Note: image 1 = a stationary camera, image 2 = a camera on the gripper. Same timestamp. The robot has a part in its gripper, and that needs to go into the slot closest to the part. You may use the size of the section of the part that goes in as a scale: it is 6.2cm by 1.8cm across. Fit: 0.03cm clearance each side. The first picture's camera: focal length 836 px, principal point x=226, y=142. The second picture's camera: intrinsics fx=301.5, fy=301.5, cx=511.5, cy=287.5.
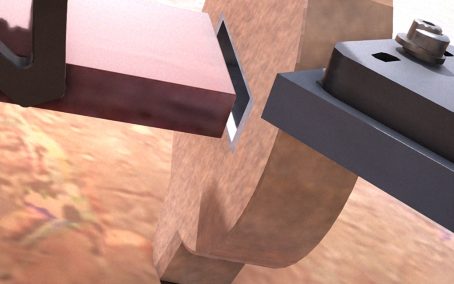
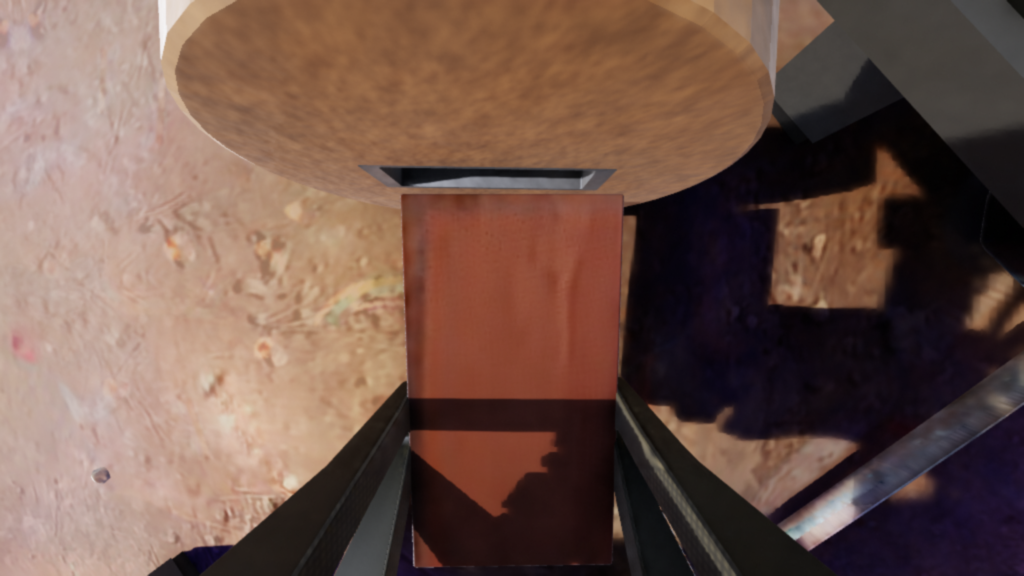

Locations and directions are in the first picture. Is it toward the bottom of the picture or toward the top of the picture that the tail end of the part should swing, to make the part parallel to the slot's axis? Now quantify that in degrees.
Up, 3°
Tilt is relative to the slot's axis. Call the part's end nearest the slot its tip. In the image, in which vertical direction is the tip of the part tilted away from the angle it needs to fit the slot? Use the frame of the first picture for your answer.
Up
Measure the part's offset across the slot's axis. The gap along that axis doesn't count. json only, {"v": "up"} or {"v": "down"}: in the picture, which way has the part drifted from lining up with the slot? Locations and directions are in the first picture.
{"v": "up"}
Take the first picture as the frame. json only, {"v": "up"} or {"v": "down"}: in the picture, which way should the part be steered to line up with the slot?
{"v": "down"}
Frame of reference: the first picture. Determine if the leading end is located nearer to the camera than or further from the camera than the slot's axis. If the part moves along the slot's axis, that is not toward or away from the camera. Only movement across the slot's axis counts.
Nearer
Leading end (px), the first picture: x=215, y=72
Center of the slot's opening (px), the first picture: x=227, y=76
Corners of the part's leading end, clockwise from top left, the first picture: x=209, y=13, x=237, y=95, x=221, y=139, x=197, y=52
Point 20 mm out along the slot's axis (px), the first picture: x=177, y=64
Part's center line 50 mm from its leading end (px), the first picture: x=79, y=46
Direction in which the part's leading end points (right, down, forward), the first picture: [0.94, 0.15, 0.30]
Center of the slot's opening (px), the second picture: x=490, y=179
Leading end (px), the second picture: x=512, y=199
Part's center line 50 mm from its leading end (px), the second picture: x=512, y=359
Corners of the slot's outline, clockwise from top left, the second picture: x=378, y=167, x=597, y=170, x=582, y=189, x=401, y=186
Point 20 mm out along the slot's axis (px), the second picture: x=489, y=242
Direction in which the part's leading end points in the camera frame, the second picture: [0.00, -1.00, -0.10]
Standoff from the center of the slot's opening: 0.0073 m
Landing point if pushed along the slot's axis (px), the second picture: x=512, y=175
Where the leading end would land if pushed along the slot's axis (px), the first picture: x=233, y=76
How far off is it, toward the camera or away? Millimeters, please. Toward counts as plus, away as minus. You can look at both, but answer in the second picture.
+4.5 mm
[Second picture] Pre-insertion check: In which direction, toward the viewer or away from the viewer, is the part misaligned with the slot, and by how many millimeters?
Toward the viewer, 4.5 mm
